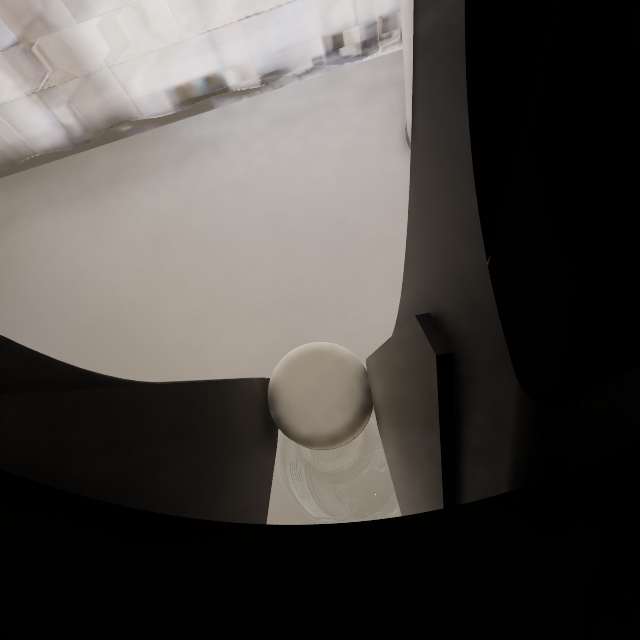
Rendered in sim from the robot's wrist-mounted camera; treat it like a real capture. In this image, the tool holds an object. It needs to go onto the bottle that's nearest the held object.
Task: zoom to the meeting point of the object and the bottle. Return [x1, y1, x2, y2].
[230, 320, 420, 510]
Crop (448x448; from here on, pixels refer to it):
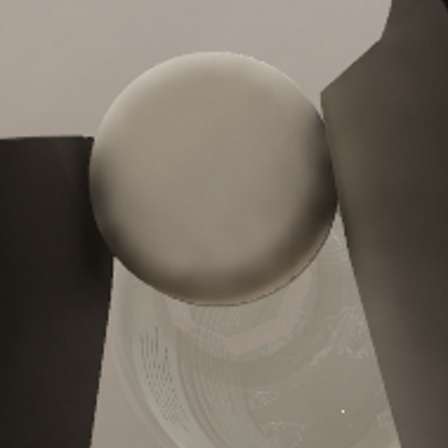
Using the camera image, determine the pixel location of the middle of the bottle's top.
x=229, y=268
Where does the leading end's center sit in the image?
x=220, y=184
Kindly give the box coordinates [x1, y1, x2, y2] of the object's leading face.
[106, 70, 339, 307]
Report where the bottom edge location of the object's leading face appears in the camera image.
x=222, y=307
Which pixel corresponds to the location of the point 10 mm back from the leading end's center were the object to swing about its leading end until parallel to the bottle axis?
x=203, y=162
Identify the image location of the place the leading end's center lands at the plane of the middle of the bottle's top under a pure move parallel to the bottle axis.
x=264, y=239
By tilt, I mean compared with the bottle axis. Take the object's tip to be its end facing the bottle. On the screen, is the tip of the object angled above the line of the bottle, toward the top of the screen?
Yes
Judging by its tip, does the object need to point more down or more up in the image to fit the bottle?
down
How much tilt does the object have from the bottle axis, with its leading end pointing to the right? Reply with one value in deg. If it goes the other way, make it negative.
-3.7
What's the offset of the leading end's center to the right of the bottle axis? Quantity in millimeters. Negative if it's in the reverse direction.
5.4
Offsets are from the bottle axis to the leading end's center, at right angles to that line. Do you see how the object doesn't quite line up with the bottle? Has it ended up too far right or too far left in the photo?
It's ended up too far right.
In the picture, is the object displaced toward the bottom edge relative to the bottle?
No
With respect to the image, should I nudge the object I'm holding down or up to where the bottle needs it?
down
